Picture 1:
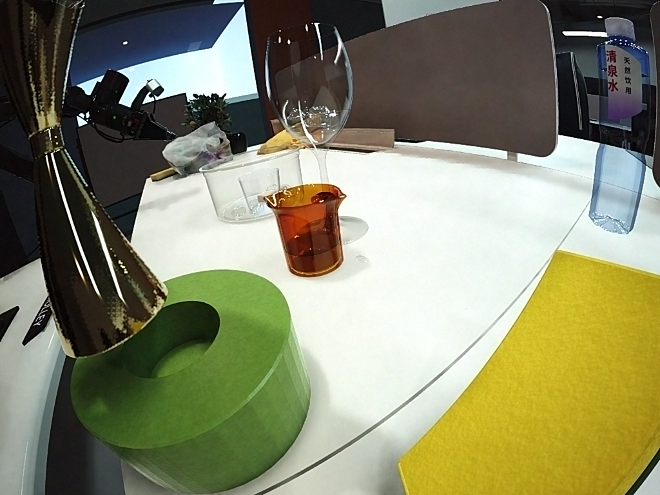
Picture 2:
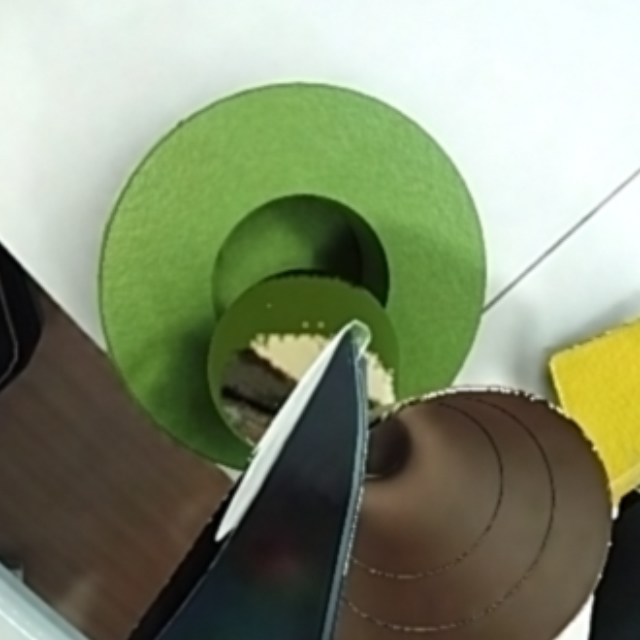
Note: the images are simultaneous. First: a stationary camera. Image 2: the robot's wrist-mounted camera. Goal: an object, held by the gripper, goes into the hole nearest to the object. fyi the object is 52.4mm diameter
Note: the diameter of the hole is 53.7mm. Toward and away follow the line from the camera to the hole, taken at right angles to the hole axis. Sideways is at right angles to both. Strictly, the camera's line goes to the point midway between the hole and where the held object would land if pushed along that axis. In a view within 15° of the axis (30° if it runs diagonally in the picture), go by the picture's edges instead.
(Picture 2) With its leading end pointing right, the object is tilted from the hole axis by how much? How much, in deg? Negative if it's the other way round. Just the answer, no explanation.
3.3

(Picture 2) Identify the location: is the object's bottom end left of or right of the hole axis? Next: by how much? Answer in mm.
Left, 6 mm

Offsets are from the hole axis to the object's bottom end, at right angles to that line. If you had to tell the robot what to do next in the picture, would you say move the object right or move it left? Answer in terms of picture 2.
I'd say move it right.

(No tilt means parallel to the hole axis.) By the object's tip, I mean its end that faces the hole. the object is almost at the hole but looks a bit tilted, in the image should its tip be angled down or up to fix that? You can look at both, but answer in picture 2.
its tip should be angled up.

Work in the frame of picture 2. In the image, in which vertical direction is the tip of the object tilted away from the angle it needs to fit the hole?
Down

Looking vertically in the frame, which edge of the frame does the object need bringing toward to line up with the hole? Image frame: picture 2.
The top edge

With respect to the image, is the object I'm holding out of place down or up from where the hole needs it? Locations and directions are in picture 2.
down
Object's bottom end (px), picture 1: (113,316)
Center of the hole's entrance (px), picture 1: (168,335)
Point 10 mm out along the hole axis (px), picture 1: (159,318)
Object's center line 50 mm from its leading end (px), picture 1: (61,197)
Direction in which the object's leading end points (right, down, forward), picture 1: [0.19, 0.90, 0.40]
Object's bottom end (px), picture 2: (305,366)
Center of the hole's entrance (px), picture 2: (302,285)
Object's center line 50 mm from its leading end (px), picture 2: (344,411)
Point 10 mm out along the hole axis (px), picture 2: (310,290)
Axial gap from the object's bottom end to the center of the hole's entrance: 25 mm
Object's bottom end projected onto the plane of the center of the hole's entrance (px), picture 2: (286,346)
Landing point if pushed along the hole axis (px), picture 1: (141,360)
